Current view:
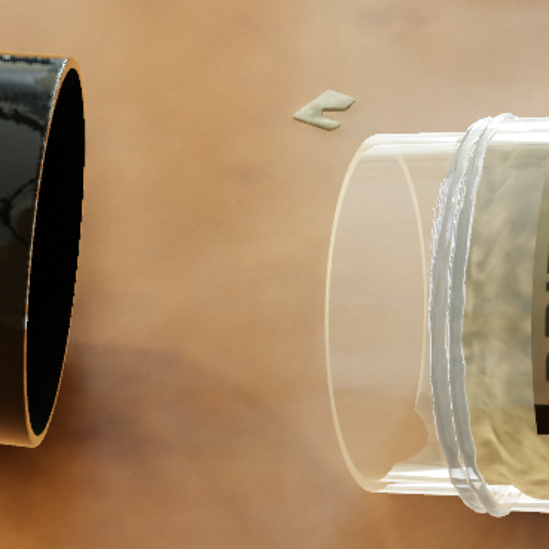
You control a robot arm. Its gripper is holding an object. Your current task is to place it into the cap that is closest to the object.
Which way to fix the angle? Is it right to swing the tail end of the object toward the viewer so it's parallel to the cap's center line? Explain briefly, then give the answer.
If it were straight, the object would be seen about 91° from end-on
It's seen about 74° from end-on
Its tail end leans 91 - 74 = 17° toward the viewer, so its leading end points away from the viewer
So: No
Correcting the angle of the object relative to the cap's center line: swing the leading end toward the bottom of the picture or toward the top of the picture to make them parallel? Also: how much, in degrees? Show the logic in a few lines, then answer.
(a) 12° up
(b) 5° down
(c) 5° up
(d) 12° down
Leading end at (379, 314)
10 mm back along its center line: (467, 314)
If it were straight, that would be at (469, 322)
The difference has a component of 8.0 px toward the top of the picture
At about 9.05 px/mm, that's 8.0 / 9.05 = 0.9 mm
Its tail end leans asin(0.9 / 10) = 5° that way, so its leading end points toward the bottom of the picture
So: c
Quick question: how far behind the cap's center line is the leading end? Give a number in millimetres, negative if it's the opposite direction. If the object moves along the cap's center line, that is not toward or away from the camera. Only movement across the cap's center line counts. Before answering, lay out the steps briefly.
Leading end at (379, 314), cap at (56, 253)
Gap along the axis ≈ 36.5 mm
Pushed straight in, it lands at (57, 282)
Its miss has a component of 3.8 px away from the viewer
Scale that way ≈ 1.1 px/mm
Offset = 3.8 / 1.1 = 3.5 mm
So: +3.5
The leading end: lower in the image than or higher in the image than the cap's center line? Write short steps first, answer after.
Leading end at (379, 314), cap at (56, 253)
Gap along the axis ≈ 36.5 mm
Pushed straight in, it lands at (57, 282)
Its miss has a component of 29.2 px toward the bottom of the picture
Scale that way ≈ 8.82 px/mm
Offset = 29.2 / 8.82 = 3.3 mm
So: Lower
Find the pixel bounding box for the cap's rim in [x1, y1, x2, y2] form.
[25, 68, 84, 437]
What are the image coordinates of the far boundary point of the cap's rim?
(78, 256)
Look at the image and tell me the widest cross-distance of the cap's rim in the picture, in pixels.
371 px
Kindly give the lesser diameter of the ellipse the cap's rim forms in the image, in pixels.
46 px
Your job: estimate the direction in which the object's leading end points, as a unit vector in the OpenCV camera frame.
[-0.90, -0.03, 0.44]
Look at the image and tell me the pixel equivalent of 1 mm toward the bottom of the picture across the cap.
8.9
